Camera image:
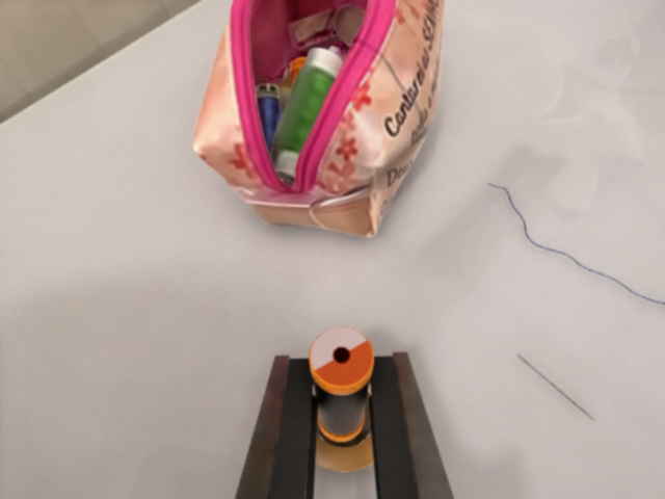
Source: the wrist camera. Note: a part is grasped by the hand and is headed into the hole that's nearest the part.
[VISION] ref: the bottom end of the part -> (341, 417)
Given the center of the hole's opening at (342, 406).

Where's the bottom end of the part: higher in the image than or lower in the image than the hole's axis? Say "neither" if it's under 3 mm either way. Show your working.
Bottom at (341, 417), hole at (342, 406)
Gap along the axis ≈ 3.1 mm
Pushed straight in, it lands at (341, 417)
Its miss has a component of 11.0 px down in the image
Scale that way ≈ 2.76 px/mm
Offset = 11.0 / 2.76 = 4.0 mm
So: lower
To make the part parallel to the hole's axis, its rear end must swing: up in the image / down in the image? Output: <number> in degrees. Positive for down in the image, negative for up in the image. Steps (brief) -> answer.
Bottom at (341, 417)
50 mm back along its center line: (341, 367)
If it were straight, that would be at (340, 407)
The difference has a component of 40.4 px up in the image
At about 3.75 px/mm, that's 40.4 / 3.75 = 10.8 mm
Its rear end leans asin(10.8 / 50) = 12° that way, so its bottom points down in the image
So: 12
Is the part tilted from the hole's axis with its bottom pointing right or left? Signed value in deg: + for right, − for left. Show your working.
Bottom at (341, 417)
50 mm back along its center line: (341, 367)
If it were straight, that would be at (340, 407)
The difference has a component of 1.1 px right
At about 3.59 px/mm, that's 1.1 / 3.59 = 0.3 mm
Its rear end leans asin(0.3 / 50) = 0° that way
So: 0
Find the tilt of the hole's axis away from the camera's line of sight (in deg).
4
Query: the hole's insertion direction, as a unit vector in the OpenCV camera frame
[0.02, 0.42, 0.91]
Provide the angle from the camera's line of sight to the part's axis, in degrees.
15
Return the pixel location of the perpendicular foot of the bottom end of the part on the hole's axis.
(342, 406)
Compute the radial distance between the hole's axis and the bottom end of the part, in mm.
4.0
